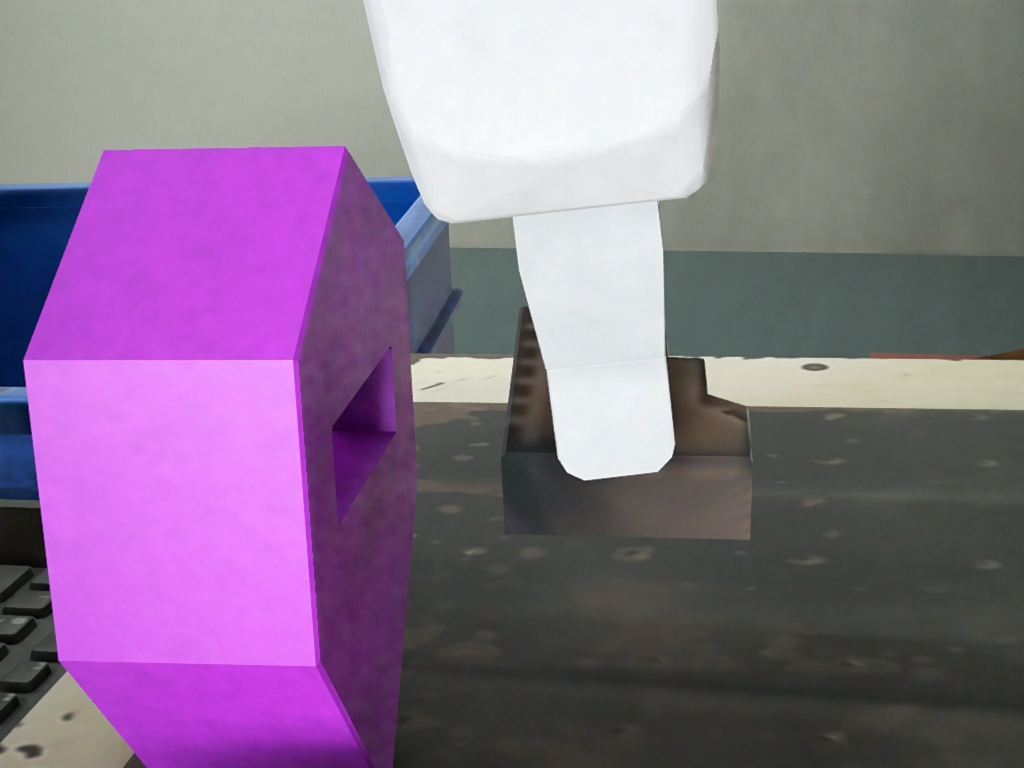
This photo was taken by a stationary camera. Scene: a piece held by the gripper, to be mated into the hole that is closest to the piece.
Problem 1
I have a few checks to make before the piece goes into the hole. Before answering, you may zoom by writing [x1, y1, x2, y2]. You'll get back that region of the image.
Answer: [110, 160, 710, 760]
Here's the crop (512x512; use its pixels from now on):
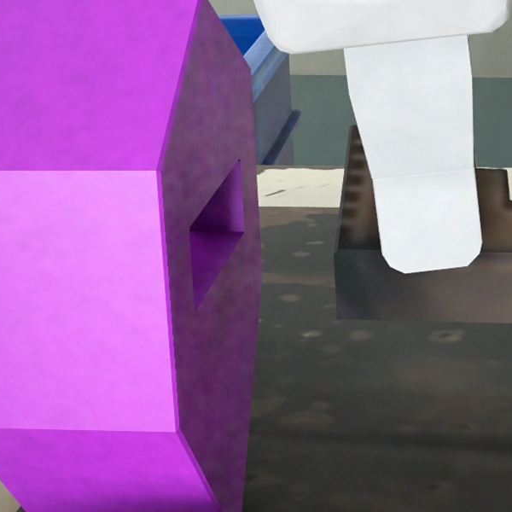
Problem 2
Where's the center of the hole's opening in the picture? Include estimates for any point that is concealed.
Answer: (218, 230)
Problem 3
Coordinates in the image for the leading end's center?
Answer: (343, 216)
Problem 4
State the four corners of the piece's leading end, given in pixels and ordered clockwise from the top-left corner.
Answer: (349, 123), (352, 186), (336, 319), (333, 251)
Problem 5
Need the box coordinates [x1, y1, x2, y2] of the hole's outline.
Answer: [188, 157, 244, 312]
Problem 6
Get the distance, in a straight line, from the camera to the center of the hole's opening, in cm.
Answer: 32.8 cm
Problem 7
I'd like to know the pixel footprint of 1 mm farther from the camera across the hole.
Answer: 1.0
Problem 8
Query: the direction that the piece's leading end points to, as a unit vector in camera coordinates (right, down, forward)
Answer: [-1.00, 0.00, 0.08]
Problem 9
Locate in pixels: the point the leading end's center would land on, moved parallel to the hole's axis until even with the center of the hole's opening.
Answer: (220, 216)
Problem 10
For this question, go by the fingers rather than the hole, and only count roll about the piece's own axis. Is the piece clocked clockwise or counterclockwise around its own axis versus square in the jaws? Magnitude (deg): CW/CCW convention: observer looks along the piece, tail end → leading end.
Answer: 21° counterclockwise
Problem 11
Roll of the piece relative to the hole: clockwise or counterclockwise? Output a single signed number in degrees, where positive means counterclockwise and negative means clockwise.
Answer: 16
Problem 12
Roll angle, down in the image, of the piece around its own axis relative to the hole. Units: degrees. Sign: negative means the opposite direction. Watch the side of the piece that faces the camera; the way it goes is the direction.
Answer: 16
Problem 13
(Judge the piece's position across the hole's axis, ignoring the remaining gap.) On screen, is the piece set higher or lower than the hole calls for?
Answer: higher
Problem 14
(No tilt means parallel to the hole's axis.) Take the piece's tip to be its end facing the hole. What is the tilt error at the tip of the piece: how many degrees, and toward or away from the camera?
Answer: 3° toward the camera
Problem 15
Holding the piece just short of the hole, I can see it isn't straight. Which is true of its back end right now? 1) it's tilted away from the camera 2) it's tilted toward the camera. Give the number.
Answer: 1
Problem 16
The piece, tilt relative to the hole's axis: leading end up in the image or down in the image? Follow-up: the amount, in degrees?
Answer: 0°
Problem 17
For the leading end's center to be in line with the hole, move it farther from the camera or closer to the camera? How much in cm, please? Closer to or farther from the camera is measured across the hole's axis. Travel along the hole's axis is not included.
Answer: 0.12 cm closer
